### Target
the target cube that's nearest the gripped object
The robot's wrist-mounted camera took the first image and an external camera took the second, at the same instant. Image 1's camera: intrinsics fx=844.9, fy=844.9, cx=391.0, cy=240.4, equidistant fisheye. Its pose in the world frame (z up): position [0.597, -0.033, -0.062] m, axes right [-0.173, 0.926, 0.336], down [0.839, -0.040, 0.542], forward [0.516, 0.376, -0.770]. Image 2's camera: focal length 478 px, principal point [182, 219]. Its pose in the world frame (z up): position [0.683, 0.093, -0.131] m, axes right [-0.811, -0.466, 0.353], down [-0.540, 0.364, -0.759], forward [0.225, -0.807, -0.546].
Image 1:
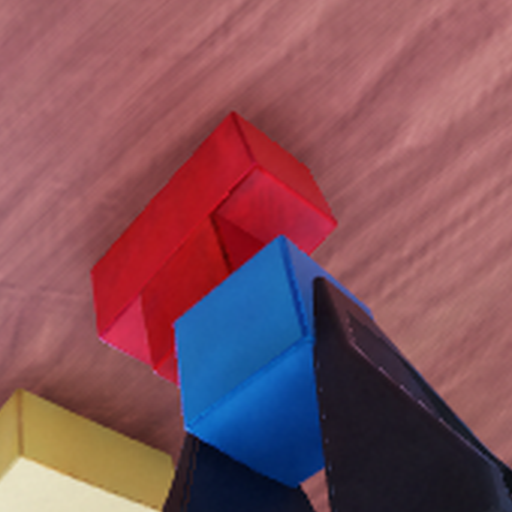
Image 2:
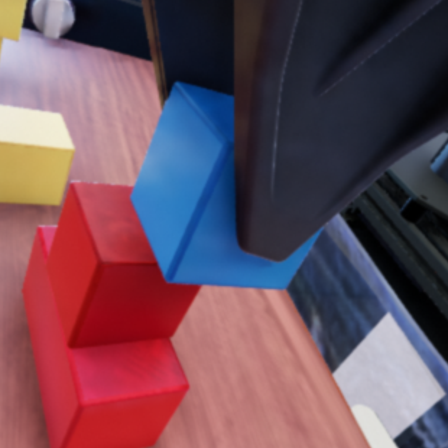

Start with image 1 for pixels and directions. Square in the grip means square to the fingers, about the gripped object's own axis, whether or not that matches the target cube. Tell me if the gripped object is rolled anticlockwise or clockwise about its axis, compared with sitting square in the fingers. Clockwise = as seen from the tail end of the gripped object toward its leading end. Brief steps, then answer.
Across its leading end, its midline runs from [220, 355] to [328, 271]
Square in the fingers, that would run from [225, 358] to [323, 267]
So it's rolled about 6° clockwise
Final answer: clockwise
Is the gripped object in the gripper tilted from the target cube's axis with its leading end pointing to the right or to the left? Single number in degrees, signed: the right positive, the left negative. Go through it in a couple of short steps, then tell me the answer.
Leading end at [272, 314]
20 mm back along its center line: [288, 385]
If it were straight, that would be at [298, 381]
The difference has a component of 10.1 px to the left
At about 5.46 px/mm, that's 10.1 / 5.46 = 1.8 mm
Its tail end leans asin(1.8 / 20) = 5° that way, so its leading end points to the right
Final answer: 5
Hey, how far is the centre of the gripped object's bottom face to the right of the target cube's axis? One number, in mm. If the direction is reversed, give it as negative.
8.4
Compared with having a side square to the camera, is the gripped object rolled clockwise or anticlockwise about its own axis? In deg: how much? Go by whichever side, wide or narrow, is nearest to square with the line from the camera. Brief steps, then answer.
Across its leading end, its midline runs from [220, 355] to [328, 271]
Square to the camera, that would run from [201, 330] to [344, 298]
So it's rolled about 32° anticlockwise
Final answer: anticlockwise, 32°
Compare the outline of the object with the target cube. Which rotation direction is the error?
Clockwise
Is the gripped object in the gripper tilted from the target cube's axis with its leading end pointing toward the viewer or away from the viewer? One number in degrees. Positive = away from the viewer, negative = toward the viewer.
-1
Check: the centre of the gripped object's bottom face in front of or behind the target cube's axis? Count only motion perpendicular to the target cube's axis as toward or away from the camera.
in front
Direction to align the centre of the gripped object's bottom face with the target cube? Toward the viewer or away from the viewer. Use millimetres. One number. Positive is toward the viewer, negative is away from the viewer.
-14.5
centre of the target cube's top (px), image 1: [245, 357]
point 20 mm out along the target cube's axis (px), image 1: [266, 421]
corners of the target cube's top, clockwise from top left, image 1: [237, 279], [338, 340], [251, 423], [149, 373]
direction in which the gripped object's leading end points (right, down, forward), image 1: [-0.25, -0.58, 0.77]
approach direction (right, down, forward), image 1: [-0.34, -0.54, 0.77]
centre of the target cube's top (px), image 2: [142, 220]
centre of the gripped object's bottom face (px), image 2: [203, 243]
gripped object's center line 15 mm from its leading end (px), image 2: [230, 185]
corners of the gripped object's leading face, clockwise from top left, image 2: [127, 198], [231, 213], [286, 292], [164, 284]
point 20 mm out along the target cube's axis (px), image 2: [171, 150]
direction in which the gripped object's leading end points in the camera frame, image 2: [-0.35, 0.81, 0.47]
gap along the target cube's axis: 6.6 mm
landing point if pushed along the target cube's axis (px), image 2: [192, 264]
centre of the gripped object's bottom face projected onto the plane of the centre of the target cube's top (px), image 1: [265, 295]
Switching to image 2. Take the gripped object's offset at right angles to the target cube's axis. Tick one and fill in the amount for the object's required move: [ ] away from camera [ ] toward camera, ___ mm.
Away from camera, 7.6 mm
